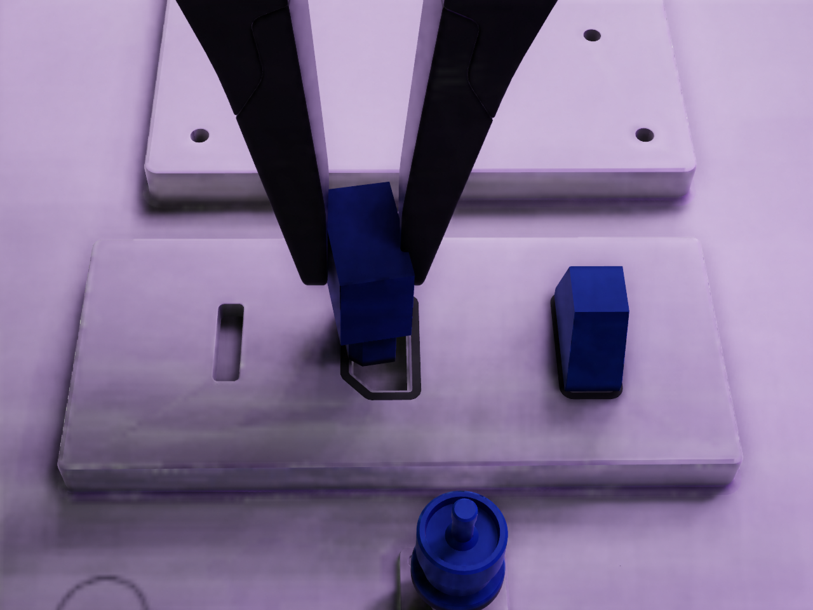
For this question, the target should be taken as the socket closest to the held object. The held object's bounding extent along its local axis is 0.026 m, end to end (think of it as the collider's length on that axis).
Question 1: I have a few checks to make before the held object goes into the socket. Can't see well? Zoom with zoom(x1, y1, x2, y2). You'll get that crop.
zoom(240, 220, 470, 450)
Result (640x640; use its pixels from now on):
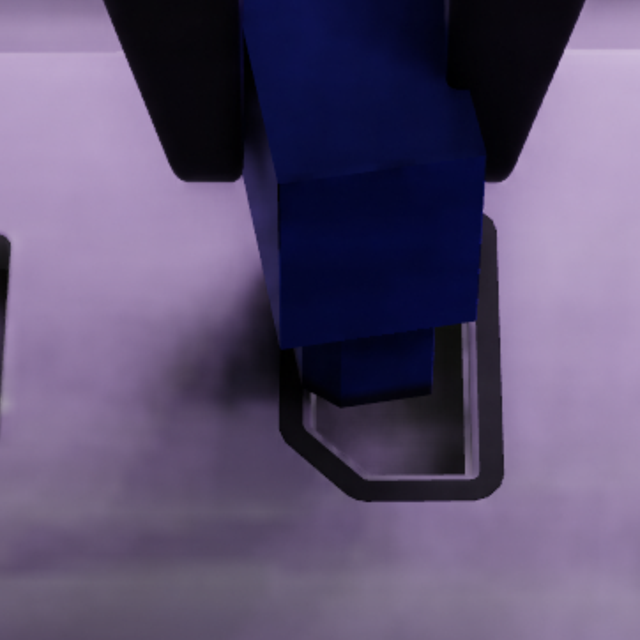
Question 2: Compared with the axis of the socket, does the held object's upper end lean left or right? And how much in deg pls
Right, 1°
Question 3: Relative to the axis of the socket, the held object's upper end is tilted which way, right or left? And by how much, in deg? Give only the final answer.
Right, 1°
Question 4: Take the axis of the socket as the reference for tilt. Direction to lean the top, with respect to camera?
Toward the camera.
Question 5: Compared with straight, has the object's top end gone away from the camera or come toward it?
Away
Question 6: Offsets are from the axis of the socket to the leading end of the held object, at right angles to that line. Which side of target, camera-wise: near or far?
Far.
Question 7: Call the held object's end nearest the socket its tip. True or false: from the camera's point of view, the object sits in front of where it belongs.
False
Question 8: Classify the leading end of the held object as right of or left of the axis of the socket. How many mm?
Left, 2.8 mm
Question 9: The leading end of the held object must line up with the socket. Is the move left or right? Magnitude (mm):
Right, 2.8 mm
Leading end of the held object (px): [346, 300]
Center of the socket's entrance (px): [390, 348]
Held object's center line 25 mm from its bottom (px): [349, 45]
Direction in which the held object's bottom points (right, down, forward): [-0.03, 0.62, 0.78]
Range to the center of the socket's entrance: 22.4 cm
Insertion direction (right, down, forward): [-0.02, 0.58, 0.81]
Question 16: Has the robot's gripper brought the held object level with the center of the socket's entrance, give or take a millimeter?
Yes
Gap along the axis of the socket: 0.7 mm
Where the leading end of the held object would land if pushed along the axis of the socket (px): [346, 307]
